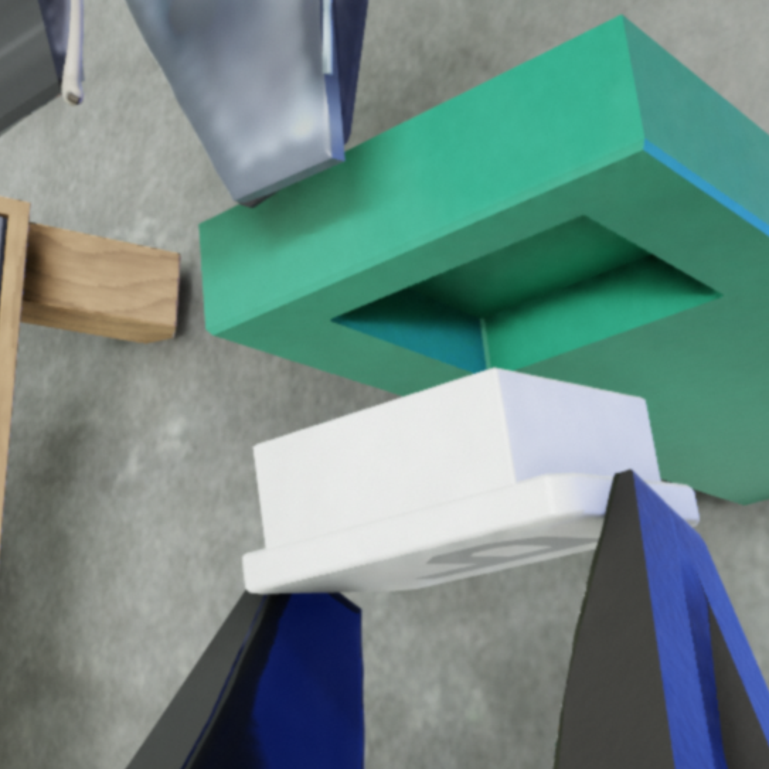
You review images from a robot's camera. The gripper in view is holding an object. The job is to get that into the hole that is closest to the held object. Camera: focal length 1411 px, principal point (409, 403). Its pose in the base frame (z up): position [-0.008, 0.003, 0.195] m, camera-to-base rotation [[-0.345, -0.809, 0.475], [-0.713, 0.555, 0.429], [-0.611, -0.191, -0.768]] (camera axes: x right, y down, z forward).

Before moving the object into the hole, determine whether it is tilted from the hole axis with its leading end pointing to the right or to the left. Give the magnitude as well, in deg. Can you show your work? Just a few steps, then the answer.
Leading end at (452, 420)
10 mm back along its center line: (472, 546)
If it were straight, that would be at (467, 544)
The difference has a component of 3.8 px to the right
At about 13.06 px/mm, that's 3.8 / 13.06 = 0.3 mm
Its tail end leans asin(0.3 / 10) = 2° that way, so its leading end points to the left
Answer: 2° left

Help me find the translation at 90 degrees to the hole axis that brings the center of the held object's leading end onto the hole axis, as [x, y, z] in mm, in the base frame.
[0.0, 0.0, -14.6]

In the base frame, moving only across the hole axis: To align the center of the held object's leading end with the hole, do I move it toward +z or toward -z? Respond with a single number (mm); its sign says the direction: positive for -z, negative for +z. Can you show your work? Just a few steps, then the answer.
Move to the right ≈ 7.7 mm, along [-0.26, -0.81, -0.53]
Move further from the camera ≈ 12.4 mm, along [0.16, 0.50, -0.85]
z: 7.7 × -0.53 + 12.4 × -0.85 = -14.6 mm
Answer: 14.6

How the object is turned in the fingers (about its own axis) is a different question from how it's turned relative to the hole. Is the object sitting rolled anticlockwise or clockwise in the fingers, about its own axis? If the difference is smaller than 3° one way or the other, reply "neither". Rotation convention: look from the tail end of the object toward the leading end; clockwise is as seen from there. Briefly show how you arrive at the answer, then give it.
Across its leading end, its midline runs from (341, 454) to (577, 382)
Square in the fingers, that would run from (339, 454) to (578, 383)
So it's rolled about 1° anticlockwise
Answer: neither

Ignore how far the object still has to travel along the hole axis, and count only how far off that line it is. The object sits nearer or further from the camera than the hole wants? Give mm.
Nearer, 12.4 mm.

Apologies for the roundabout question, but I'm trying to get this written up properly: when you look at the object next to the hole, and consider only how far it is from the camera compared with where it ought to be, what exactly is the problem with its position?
It's too close to the camera

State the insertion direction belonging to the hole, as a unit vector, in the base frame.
[0.95, -0.31, 0.00]

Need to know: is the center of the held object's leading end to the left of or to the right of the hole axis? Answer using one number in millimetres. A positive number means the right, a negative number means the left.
-7.7

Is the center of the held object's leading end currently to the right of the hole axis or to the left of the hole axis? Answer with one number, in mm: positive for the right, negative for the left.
-7.7

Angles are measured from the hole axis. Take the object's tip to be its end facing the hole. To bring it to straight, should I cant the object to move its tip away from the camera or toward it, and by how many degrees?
Tip away from the camera, 6°

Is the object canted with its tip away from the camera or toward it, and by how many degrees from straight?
Tip toward the camera, 6°

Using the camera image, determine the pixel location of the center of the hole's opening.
(530, 307)

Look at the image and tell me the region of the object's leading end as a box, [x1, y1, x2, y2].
[250, 365, 646, 462]

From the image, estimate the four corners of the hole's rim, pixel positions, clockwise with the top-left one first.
(327, 320), (583, 214), (725, 295), (489, 379)

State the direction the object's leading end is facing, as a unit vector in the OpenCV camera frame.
[-0.15, -0.96, 0.22]

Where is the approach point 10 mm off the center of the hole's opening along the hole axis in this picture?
(545, 413)

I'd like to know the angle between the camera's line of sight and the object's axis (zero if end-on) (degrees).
78

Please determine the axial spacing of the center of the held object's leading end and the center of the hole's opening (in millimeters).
13.5

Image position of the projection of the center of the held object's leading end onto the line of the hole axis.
(551, 451)

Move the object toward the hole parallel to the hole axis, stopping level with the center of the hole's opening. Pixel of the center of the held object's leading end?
(432, 264)
